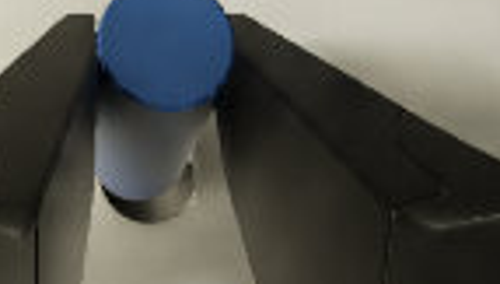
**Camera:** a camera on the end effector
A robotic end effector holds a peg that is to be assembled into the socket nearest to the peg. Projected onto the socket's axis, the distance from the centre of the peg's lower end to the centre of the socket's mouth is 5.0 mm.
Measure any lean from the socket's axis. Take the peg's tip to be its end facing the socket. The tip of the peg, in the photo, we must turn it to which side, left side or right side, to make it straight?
right
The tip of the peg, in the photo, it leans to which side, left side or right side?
left
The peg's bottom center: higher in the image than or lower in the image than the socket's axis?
higher
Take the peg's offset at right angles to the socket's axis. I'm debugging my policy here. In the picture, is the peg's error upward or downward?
Upward
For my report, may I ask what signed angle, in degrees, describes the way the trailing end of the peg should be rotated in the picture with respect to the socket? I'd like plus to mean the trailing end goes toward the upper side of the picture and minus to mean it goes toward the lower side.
-3°
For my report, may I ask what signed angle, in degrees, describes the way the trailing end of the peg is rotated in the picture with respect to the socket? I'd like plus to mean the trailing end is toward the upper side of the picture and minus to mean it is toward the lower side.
+3°
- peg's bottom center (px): [137, 149]
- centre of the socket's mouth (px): [148, 167]
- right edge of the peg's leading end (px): [186, 149]
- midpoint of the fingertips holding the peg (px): [142, 52]
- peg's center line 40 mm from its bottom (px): [160, 66]
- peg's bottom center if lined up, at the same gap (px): [148, 162]
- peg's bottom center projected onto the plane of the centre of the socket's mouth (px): [137, 154]
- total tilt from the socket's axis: 6°
